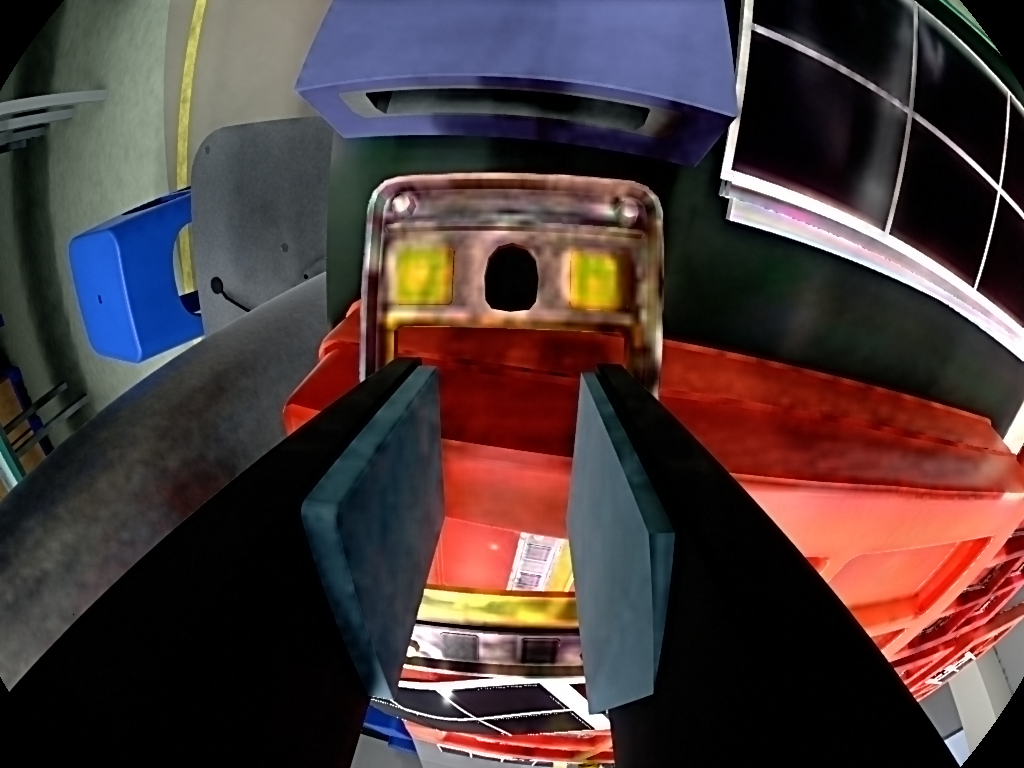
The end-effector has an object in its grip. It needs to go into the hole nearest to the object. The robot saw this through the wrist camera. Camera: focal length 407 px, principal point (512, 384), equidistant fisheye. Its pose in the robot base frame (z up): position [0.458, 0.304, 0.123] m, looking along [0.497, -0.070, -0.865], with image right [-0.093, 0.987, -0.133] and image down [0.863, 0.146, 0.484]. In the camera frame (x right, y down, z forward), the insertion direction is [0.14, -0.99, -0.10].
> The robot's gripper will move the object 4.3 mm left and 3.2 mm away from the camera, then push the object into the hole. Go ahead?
Not yet. Swing the object's tail end 6° left, pivoting on its leading end. Twist it 3° counterclockwise, as seen from its tail end. Then make that move, and guide it straight in.

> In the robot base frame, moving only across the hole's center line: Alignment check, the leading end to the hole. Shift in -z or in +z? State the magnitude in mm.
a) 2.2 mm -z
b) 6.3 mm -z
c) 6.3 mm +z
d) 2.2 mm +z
a

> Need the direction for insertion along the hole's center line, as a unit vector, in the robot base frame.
[-0.91, 0.00, -0.41]

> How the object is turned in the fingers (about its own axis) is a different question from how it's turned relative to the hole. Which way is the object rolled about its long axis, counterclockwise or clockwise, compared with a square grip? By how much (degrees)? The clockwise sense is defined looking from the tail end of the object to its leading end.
0°

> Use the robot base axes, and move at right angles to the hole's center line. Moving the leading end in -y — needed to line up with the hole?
Yes

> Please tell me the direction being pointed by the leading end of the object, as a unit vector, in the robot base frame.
[-0.91, -0.11, -0.40]

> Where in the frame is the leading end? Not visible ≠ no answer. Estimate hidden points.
(514, 177)

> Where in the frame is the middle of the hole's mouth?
(502, 102)

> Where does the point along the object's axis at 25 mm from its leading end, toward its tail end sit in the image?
(509, 324)

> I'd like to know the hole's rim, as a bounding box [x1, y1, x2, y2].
[364, 92, 650, 132]

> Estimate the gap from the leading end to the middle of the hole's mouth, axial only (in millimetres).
17.1 mm

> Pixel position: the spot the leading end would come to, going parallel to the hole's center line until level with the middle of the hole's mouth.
(528, 97)

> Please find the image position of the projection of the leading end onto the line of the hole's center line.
(488, 180)

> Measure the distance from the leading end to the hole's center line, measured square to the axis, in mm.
5.4 mm
